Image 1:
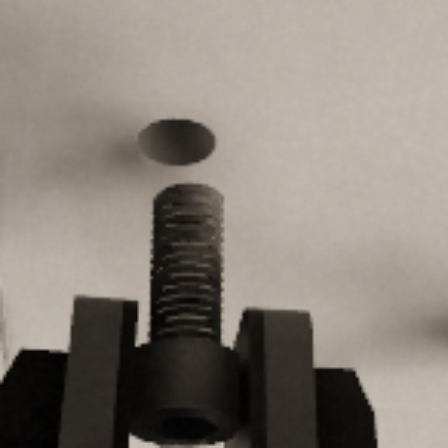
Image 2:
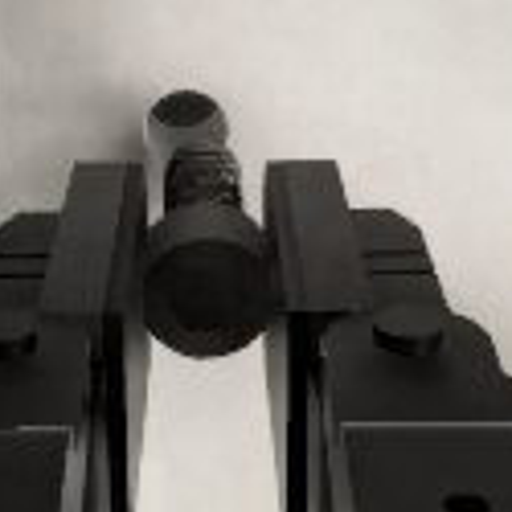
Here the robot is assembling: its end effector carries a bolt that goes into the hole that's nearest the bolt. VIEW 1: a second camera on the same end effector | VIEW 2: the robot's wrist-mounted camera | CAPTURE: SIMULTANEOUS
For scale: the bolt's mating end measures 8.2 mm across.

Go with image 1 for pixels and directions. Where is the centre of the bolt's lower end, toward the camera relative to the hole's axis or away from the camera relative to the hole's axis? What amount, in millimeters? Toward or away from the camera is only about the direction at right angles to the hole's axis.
away, 3.1 mm
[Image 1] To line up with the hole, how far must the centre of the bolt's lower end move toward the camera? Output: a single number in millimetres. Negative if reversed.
3.1
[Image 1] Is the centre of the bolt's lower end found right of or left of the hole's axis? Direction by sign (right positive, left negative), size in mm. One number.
1.4
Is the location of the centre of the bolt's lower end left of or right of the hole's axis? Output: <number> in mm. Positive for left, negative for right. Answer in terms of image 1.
-1.4
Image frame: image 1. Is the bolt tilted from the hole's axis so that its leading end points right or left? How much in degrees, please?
right, 1.4 degrees
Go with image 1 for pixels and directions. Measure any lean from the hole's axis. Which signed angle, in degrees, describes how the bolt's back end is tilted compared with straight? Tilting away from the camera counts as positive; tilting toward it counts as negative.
+3.0°
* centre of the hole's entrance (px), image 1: (176, 143)
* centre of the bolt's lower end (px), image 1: (188, 199)
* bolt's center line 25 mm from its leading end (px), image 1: (183, 400)
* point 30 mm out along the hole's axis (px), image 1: (176, 377)
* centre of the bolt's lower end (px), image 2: (203, 174)
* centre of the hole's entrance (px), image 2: (185, 130)
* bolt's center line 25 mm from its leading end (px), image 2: (206, 283)
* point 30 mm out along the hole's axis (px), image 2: (193, 238)
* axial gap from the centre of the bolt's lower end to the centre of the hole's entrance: 5.7 mm
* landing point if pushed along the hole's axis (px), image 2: (201, 156)
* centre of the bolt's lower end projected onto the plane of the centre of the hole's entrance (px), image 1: (188, 159)
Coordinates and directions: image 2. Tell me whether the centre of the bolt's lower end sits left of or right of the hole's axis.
right
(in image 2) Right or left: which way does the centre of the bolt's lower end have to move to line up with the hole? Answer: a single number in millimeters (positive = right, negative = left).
-1.5
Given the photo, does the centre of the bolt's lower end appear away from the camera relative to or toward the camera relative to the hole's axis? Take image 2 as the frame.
away
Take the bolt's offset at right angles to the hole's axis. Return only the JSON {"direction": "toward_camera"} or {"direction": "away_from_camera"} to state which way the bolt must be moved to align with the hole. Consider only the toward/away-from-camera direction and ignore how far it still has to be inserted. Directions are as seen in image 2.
{"direction": "toward_camera"}
